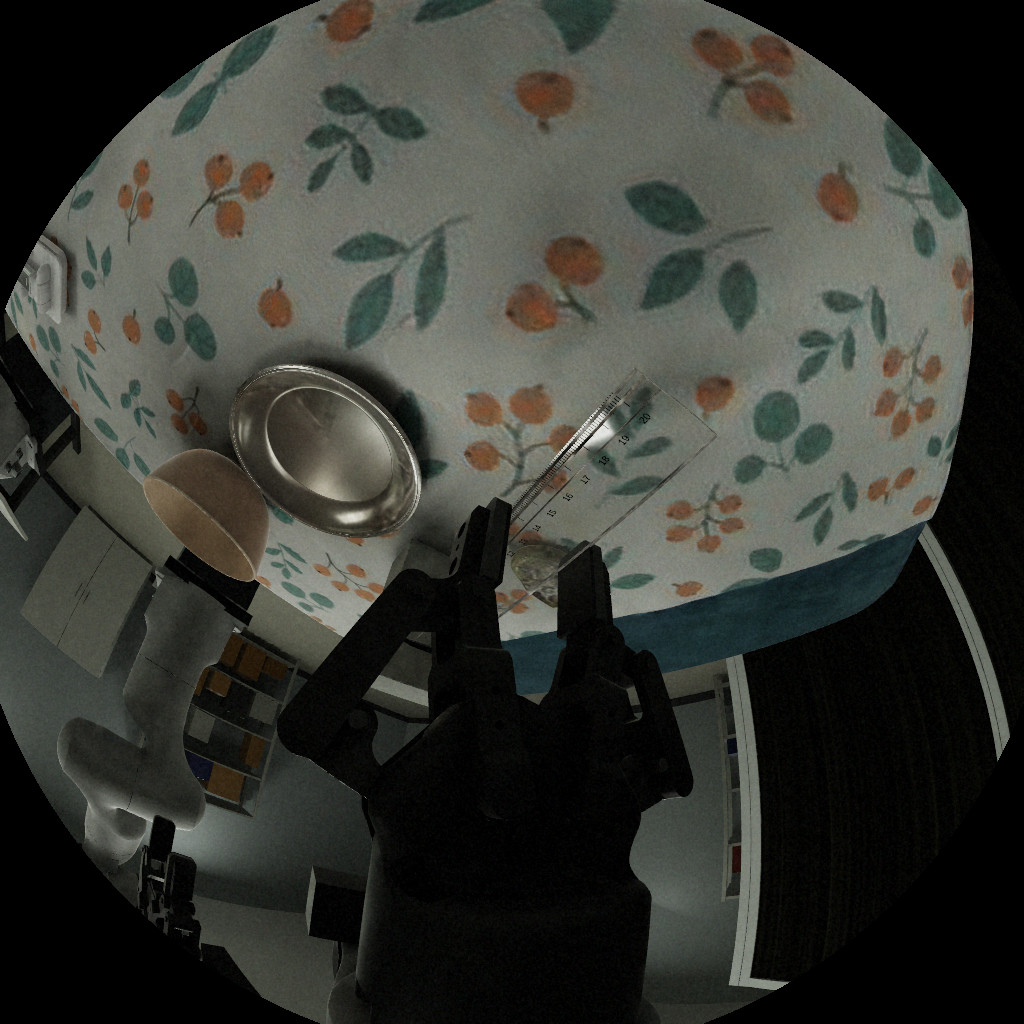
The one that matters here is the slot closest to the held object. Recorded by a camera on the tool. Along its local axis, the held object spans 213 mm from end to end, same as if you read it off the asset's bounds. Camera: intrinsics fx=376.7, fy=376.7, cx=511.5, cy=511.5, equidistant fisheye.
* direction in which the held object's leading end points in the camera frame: [-0.50, 0.57, 0.65]
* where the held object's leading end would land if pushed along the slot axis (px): [423, 646]
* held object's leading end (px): [425, 645]
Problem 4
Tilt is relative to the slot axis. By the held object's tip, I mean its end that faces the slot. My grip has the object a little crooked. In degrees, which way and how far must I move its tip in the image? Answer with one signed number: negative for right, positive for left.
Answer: 5.1°
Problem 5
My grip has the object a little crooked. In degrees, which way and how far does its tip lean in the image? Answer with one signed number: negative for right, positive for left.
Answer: -5.1°
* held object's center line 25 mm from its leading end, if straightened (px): [441, 635]
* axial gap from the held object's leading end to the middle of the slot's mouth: 4 mm
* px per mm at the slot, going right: 1.4
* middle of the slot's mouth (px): [423, 647]
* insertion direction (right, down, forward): [-0.58, 0.52, 0.63]
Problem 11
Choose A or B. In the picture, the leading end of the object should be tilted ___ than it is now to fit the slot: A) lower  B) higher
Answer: B
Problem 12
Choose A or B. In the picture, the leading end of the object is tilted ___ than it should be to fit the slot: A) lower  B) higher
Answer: A
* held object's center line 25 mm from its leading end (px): [438, 633]
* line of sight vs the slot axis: 27.6 degrees
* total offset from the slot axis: 0 mm
